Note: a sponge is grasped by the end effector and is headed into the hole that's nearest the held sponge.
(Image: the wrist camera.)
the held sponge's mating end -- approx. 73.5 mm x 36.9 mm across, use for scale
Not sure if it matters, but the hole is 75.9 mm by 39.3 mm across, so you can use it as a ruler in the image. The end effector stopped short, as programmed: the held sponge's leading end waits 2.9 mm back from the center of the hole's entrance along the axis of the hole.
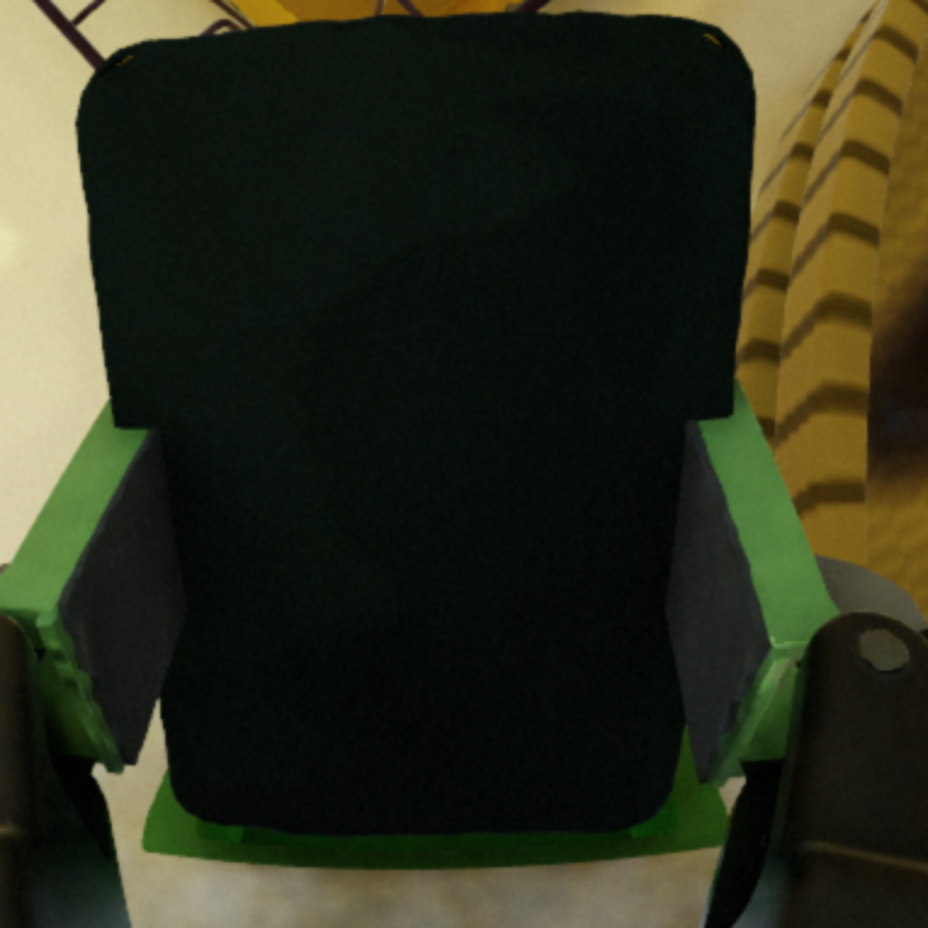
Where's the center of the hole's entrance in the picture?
(437, 766)

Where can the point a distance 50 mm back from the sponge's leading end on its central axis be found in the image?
(420, 482)

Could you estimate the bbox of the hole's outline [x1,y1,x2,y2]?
[187, 690, 687, 840]

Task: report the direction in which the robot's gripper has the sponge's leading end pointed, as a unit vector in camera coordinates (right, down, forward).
[0.03, 0.95, 0.30]

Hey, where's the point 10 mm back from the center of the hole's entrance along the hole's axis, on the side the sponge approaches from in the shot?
(437, 720)

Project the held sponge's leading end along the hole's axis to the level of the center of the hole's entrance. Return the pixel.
(422, 778)

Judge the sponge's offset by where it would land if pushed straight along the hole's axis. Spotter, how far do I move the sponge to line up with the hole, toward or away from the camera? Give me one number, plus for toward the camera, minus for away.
-3 mm

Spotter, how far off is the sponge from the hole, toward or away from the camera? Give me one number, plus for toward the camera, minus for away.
+3 mm

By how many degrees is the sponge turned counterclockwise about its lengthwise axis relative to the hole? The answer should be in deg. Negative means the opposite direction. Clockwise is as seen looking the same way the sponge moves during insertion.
-1

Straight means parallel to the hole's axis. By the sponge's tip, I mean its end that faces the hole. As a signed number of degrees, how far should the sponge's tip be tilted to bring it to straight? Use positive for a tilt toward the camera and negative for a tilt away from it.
+2°

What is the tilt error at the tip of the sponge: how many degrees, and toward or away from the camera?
2° away from the camera
